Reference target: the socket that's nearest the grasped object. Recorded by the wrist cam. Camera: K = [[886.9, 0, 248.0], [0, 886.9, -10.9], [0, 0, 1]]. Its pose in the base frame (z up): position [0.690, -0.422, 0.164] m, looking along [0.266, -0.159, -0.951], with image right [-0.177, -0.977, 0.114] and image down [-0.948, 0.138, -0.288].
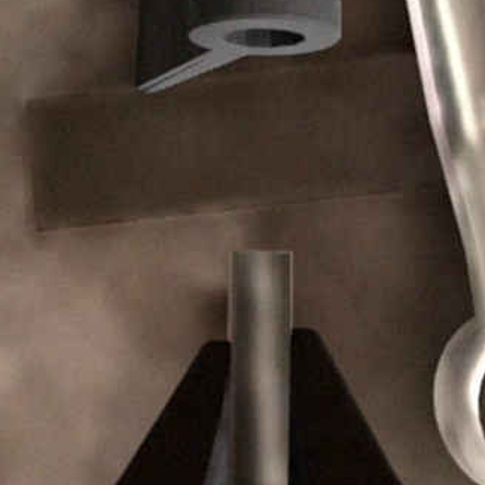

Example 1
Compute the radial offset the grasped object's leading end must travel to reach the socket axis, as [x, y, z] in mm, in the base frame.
[-0.1, -0.4, -1.6]
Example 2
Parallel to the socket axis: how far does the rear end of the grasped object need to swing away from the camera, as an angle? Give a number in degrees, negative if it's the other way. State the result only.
-1.7
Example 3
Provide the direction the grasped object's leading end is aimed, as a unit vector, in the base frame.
[0.98, -0.19, 0.03]
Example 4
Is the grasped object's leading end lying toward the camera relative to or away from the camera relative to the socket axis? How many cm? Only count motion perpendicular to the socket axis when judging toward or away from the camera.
toward, 0.17 cm
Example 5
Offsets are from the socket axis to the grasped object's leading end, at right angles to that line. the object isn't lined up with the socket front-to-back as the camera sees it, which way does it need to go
back, away from the camera
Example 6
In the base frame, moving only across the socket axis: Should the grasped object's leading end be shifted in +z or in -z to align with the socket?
-z
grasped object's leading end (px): x=260, y=251
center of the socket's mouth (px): x=264, y=38
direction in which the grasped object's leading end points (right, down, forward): [0.01, -0.96, 0.26]
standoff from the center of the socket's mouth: 2.80 cm
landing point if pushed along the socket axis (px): x=262, y=35
